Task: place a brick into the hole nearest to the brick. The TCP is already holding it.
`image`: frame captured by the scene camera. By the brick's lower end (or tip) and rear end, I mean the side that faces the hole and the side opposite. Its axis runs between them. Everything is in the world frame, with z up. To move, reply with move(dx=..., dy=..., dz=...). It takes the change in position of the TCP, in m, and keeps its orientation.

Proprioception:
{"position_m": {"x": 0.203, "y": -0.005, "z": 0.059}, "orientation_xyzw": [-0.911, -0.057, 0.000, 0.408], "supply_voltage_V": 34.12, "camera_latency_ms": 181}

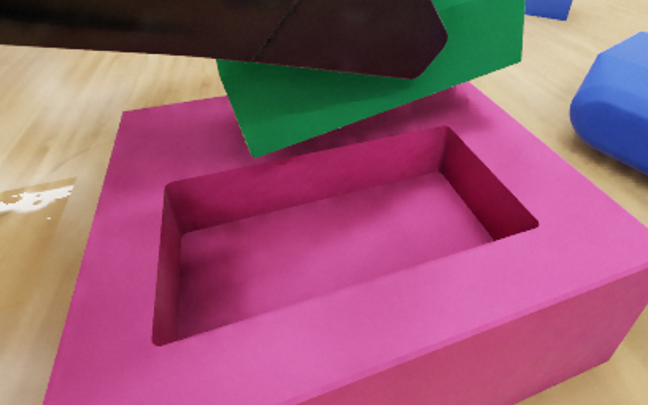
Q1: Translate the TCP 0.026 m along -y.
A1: move(dx=0.000, dy=-0.026, dz=0.000)

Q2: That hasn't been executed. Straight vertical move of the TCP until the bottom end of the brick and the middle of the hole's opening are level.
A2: move(dx=0.000, dy=0.000, dz=-0.012)

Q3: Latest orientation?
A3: [-0.911, -0.057, 0.000, 0.408]
